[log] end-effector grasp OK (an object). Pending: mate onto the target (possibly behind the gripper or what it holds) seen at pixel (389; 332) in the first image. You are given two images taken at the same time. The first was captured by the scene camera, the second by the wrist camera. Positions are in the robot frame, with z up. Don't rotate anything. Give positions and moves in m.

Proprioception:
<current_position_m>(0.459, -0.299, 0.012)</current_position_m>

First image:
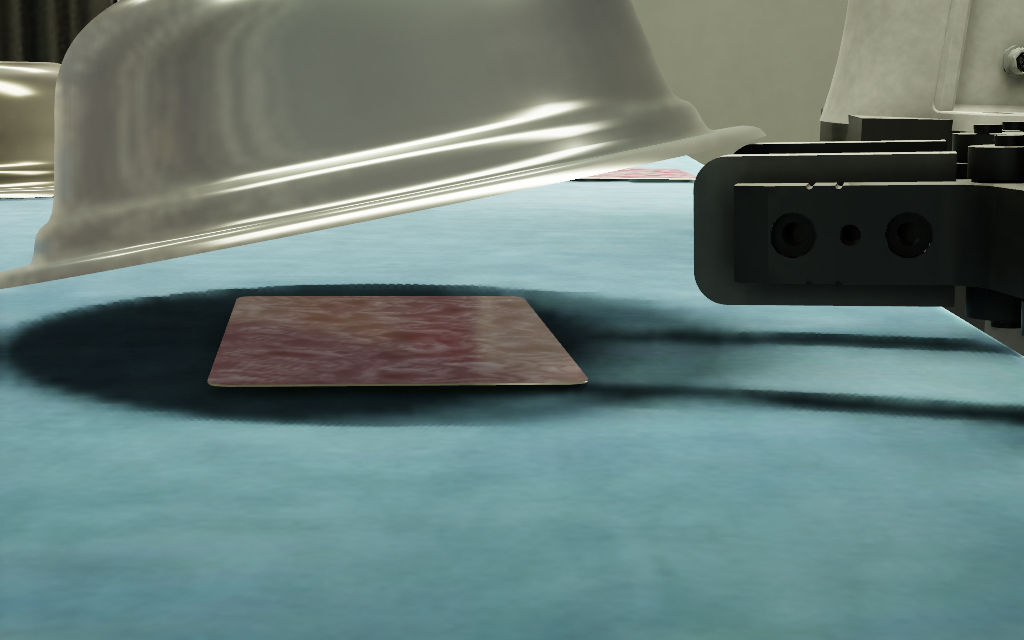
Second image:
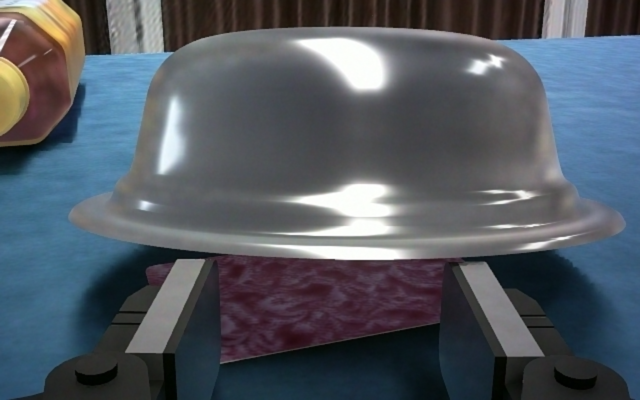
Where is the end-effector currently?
(0.459, -0.299, 0.012)
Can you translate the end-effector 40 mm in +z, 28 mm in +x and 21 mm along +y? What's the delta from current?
(0.028, 0.021, 0.040)
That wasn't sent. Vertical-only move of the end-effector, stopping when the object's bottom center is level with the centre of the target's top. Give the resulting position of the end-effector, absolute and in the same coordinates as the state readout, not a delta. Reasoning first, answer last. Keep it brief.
Now at (0.459, -0.299, 0.012)
Move by (0.000, 0.000, -0.021)
x: 0.459 + 0.000 = 0.459
y: -0.299 + 0.000 = -0.299
z: 0.012 - 0.021 = -0.009
Answer: (0.459, -0.299, -0.009)
